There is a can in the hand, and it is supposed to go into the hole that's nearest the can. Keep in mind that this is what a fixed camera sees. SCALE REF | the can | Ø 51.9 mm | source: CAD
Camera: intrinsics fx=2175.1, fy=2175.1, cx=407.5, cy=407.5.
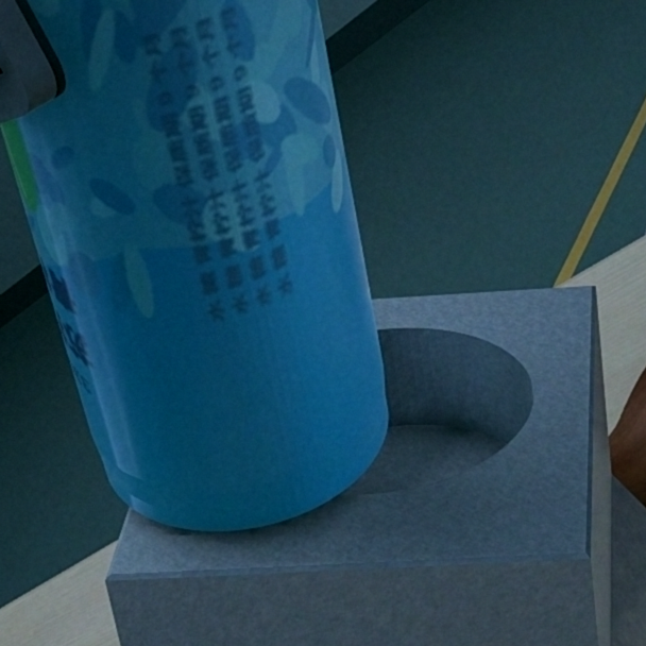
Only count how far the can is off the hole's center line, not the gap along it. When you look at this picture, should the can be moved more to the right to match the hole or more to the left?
right
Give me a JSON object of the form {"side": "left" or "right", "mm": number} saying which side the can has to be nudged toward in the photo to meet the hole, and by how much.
{"side": "right", "mm": 24.6}
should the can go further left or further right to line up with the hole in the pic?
further right
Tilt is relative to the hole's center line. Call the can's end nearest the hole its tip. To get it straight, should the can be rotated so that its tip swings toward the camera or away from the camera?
Toward the camera
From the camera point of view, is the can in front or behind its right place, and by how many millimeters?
In front, 9.8 mm
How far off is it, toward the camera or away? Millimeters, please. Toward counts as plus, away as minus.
+9.8 mm
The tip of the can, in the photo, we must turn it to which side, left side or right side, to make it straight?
left
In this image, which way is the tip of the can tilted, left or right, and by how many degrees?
Right, 2 degrees
